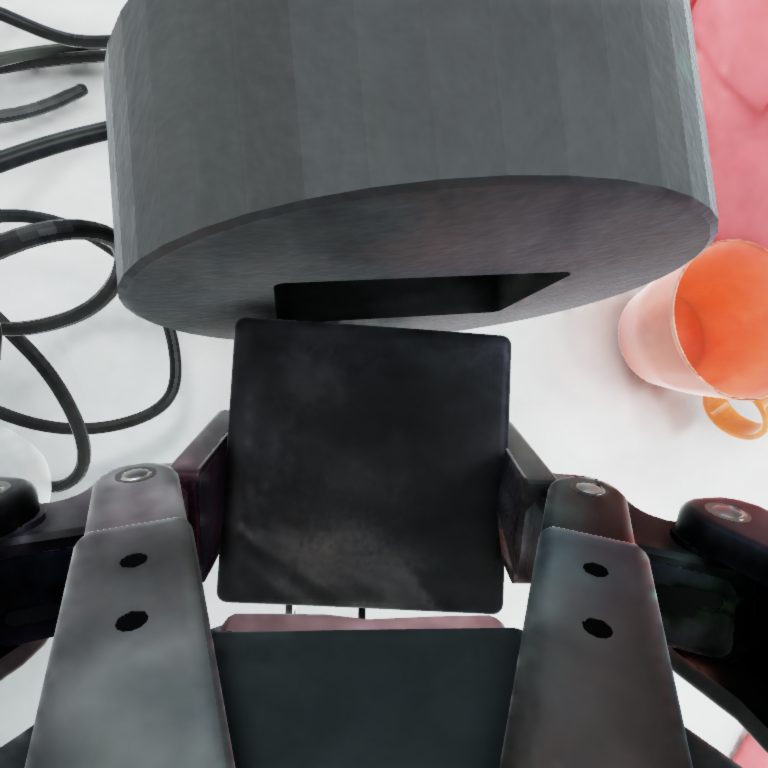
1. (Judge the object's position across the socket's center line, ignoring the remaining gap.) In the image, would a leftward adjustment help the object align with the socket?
No

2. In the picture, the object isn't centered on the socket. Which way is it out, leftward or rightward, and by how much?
Leftward, 9.1 mm

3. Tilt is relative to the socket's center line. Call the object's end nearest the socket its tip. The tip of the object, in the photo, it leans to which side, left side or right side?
right

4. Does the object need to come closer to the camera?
Yes.

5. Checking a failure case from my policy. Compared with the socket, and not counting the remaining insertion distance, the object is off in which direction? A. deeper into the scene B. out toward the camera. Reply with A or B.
A

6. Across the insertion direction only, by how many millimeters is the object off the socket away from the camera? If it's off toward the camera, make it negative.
+6.5 mm
